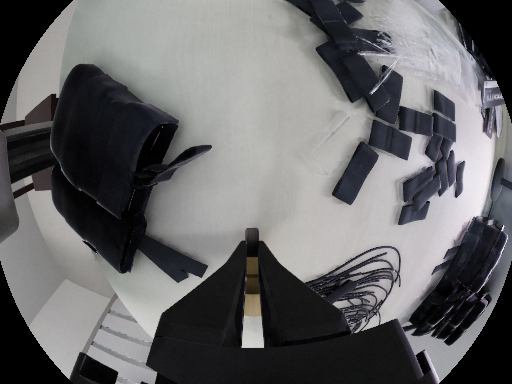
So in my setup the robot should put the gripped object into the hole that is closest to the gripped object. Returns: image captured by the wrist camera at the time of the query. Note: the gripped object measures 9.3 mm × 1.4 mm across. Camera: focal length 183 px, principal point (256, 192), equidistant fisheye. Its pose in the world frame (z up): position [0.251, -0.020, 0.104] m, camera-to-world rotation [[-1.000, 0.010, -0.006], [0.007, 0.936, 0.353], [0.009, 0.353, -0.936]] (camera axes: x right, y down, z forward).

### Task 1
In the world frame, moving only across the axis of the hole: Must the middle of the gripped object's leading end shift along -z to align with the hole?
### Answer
No

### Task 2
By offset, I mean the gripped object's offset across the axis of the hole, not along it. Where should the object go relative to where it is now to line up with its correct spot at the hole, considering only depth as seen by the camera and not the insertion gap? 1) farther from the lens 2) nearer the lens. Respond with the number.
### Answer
2

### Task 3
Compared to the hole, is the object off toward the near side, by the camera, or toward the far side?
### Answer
Toward the far side, 3.0 mm.

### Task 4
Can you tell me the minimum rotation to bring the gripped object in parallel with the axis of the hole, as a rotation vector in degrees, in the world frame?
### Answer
[-12, 0, 0]

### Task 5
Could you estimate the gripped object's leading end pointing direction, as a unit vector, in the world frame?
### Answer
[-0.01, 0.98, 0.21]

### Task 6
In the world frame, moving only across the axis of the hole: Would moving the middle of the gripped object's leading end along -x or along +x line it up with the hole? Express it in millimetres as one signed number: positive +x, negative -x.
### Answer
-0.2

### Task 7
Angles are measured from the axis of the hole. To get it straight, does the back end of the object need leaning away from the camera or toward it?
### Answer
Toward the camera
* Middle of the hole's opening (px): (252, 275)
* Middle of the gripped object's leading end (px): (252, 256)
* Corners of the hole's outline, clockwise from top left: (244, 274), (261, 274), (261, 277), (244, 277)
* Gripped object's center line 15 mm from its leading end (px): (251, 235)
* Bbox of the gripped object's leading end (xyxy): [245, 256, 259, 257]
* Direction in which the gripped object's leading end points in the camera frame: [0.01, 0.99, 0.14]
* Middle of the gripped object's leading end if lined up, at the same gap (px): (252, 259)
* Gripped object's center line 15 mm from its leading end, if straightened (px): (251, 238)
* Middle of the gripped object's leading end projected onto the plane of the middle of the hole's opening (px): (252, 272)
